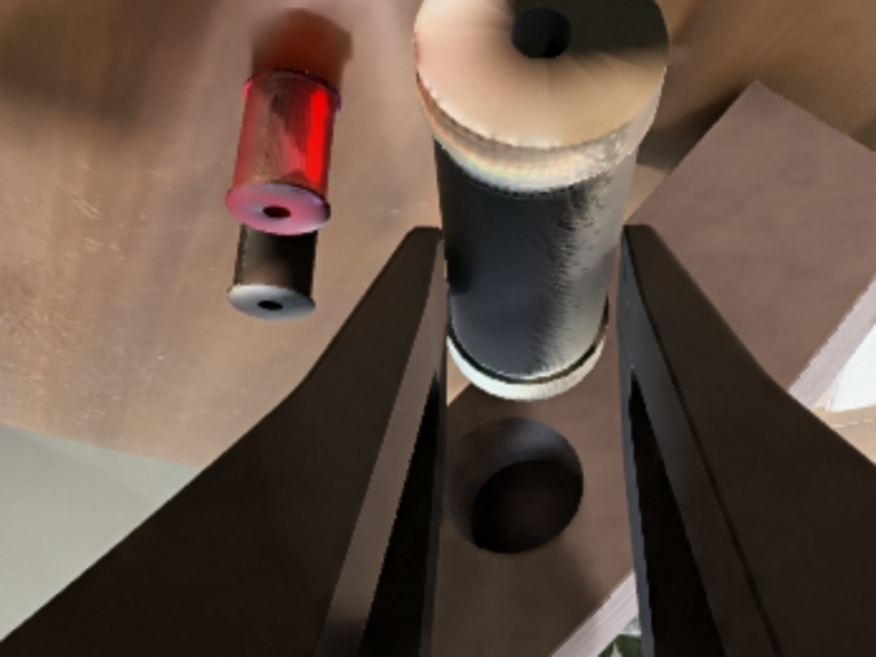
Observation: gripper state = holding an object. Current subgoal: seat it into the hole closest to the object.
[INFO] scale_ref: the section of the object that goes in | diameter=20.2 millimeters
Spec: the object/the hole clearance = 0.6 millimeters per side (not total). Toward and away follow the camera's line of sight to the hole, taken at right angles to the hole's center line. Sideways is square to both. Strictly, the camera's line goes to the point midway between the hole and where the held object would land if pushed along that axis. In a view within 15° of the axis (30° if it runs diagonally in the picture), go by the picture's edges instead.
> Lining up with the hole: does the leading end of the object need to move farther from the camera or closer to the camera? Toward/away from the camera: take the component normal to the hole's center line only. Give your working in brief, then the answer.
Leading end at (525, 328), hole at (511, 484)
Gap along the axis ≈ 28.9 mm
Pushed straight in, it lands at (551, 396)
Its miss has a component of 63.0 px farther from the camera
Scale that way ≈ 6.27 px/mm
Offset = 63.0 / 6.27 = 10.0 mm
Answer: Closer
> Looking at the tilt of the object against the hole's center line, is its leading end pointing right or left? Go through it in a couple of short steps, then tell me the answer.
Leading end at (525, 328)
50 mm back along its center line: (536, 115)
If it were straight, that would be at (450, 117)
The difference has a component of 78.6 px right
At about 11.32 px/mm, that's 78.6 / 11.32 = 6.9 mm
Its rear end leans asin(6.9 / 50) = 8° that way, so its leading end points left
Answer: Left
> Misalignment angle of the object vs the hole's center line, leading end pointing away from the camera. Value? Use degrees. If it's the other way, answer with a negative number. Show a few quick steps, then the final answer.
Leading end at (525, 328)
50 mm back along its center line: (536, 115)
If it were straight, that would be at (450, 117)
The difference has a component of 30.4 px closer to the camera
At about 9.45 px/mm, that's 30.4 / 9.45 = 3.2 mm
Its rear end leans asin(3.2 / 50) = 4° that way, so its leading end points farther from the camera
Answer: 4
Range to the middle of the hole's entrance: 16.3 cm
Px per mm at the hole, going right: 6.8
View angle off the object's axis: 22°
